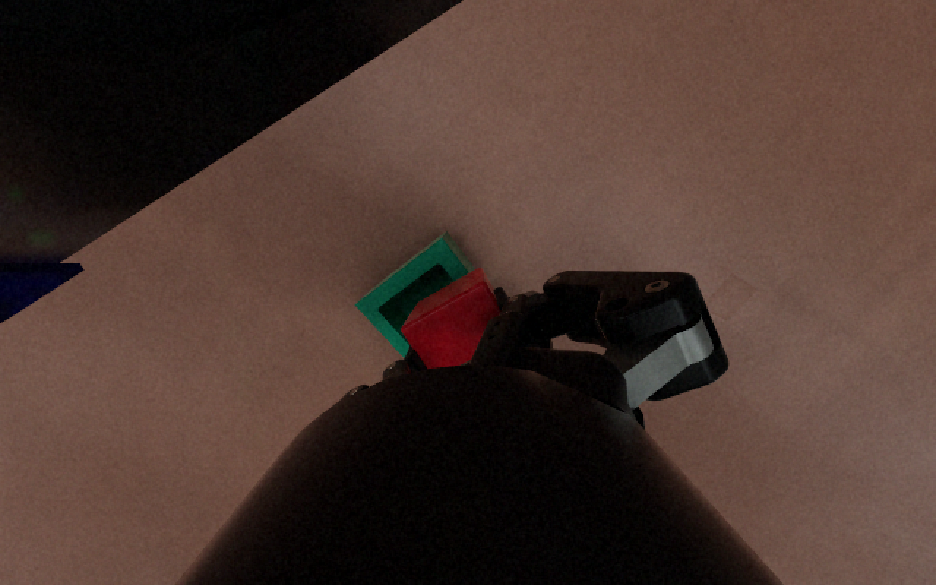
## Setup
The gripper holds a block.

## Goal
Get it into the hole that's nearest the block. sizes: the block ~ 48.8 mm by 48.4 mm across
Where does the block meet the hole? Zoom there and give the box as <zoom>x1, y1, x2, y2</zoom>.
<zoom>300, 120, 640, 460</zoom>
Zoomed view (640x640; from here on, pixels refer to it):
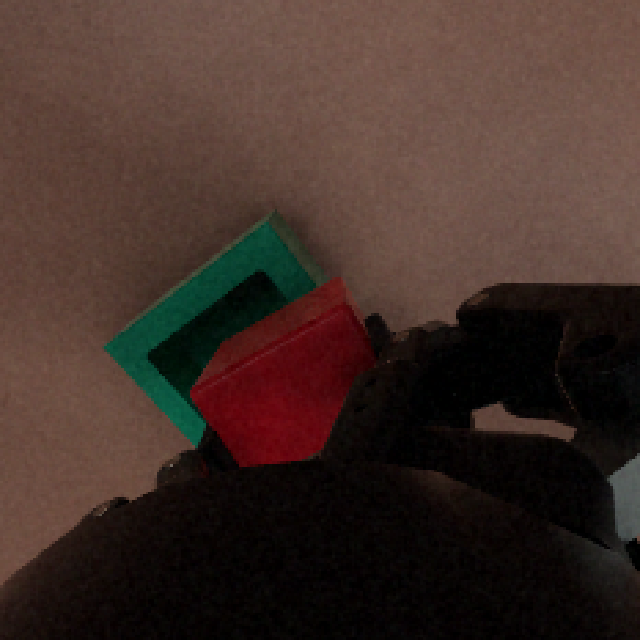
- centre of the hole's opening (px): x=249, y=369
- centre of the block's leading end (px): x=313, y=367
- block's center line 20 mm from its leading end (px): x=313, y=386
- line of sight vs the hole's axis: 24 deg
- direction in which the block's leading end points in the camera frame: [0.01, -0.23, 0.97]
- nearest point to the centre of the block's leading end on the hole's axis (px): x=247, y=374
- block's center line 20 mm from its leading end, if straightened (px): x=313, y=391
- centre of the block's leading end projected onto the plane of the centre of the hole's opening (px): x=313, y=362
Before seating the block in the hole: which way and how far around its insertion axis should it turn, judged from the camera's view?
counterclockwise 6°
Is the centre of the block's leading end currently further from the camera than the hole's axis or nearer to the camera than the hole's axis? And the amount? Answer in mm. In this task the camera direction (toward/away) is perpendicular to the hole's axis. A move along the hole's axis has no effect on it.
6.9 mm nearer
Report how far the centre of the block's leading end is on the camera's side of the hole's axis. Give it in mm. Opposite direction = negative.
6.9
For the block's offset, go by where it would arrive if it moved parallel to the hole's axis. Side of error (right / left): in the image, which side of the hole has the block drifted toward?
Right
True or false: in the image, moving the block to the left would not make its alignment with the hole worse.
True
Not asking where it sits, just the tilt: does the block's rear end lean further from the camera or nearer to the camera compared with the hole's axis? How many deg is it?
5 deg nearer
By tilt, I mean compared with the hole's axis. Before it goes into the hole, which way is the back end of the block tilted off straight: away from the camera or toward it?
The back end is tilted 5° toward the camera.
